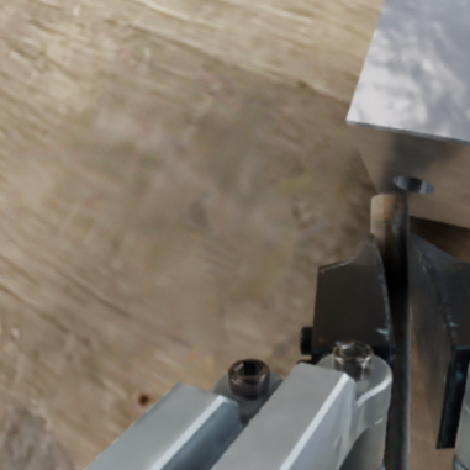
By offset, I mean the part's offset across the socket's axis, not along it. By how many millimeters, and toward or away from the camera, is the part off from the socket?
9.0 mm away from the camera.

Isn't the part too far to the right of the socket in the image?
No

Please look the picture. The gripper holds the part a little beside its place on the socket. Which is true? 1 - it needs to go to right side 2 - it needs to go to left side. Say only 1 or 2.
1

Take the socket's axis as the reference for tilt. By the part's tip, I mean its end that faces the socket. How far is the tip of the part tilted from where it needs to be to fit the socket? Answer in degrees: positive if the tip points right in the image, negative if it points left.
-15°

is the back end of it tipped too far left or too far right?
right

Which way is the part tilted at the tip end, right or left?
Left
